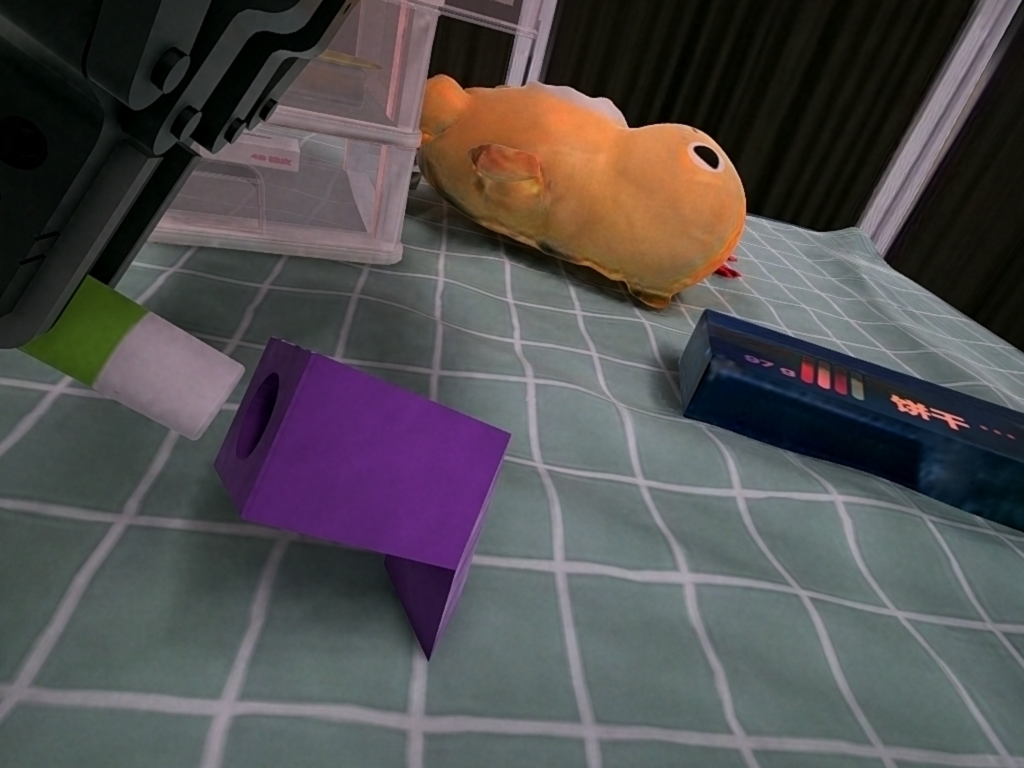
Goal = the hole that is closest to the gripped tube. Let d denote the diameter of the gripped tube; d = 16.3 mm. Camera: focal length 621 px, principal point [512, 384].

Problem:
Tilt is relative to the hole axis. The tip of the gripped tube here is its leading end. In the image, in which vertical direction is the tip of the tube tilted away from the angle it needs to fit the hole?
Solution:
Down
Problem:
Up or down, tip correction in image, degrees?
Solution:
Up 11°
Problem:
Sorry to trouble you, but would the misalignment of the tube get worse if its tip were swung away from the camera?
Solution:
No
